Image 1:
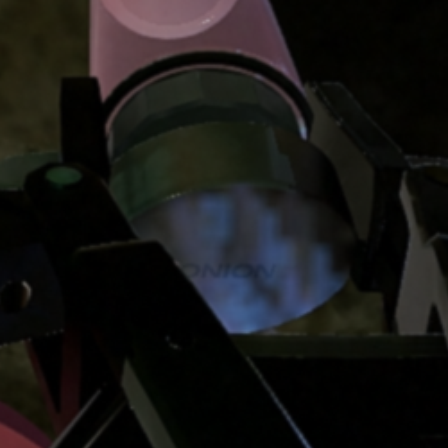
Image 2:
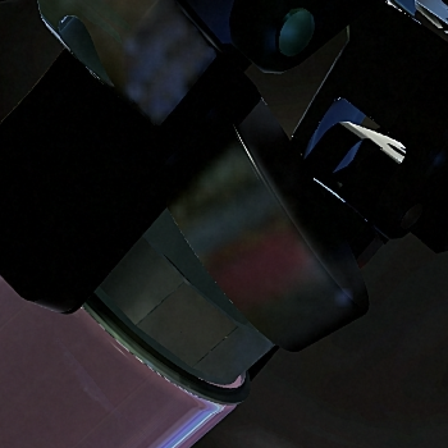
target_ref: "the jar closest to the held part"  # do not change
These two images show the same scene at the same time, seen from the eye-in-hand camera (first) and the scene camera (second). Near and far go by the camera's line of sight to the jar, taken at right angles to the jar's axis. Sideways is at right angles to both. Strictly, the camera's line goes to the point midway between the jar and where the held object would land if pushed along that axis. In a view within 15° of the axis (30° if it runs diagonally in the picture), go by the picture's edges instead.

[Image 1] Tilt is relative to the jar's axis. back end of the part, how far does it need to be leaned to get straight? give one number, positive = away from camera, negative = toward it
-12°
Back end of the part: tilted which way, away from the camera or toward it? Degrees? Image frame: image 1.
Away from the camera, 12°
